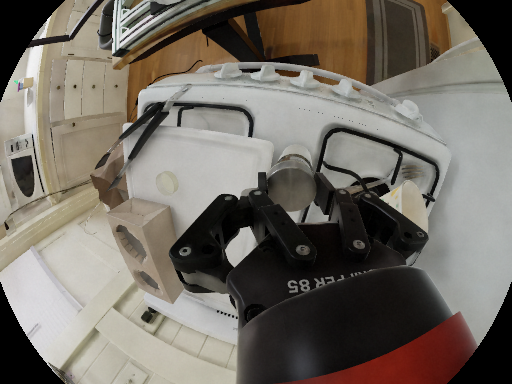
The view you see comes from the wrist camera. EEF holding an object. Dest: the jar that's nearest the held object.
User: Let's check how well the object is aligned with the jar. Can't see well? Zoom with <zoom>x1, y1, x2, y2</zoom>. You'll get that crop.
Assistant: <zoom>240, 130, 340, 230</zoom>
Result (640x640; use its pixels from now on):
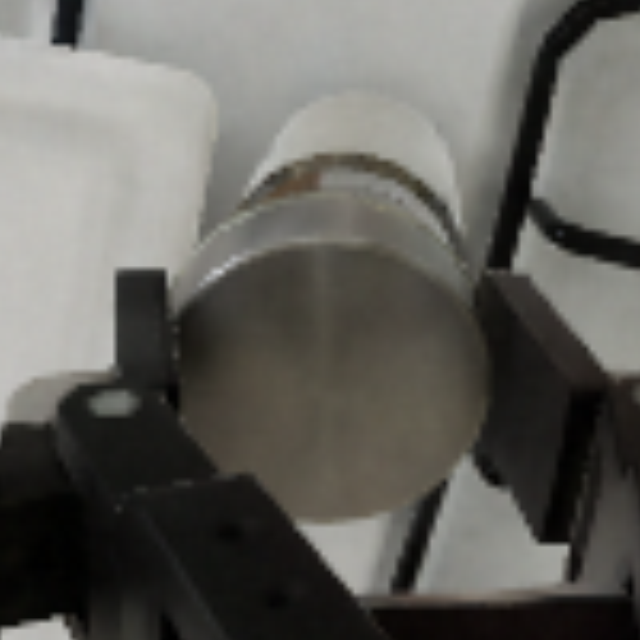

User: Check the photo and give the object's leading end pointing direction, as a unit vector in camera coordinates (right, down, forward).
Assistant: [0.13, -0.53, 0.84]

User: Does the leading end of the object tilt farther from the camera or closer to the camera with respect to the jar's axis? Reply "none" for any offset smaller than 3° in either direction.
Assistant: closer

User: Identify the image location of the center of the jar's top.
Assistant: (338, 301)

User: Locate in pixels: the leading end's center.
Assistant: (322, 341)

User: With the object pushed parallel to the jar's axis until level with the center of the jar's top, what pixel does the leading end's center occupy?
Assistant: (333, 288)

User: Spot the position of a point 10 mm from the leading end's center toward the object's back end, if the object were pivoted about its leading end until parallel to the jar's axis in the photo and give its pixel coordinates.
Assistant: (316, 367)

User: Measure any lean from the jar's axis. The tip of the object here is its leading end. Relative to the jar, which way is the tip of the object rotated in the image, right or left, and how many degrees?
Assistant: Left, 7 degrees

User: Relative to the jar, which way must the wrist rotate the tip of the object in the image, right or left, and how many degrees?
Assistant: Right, 7 degrees
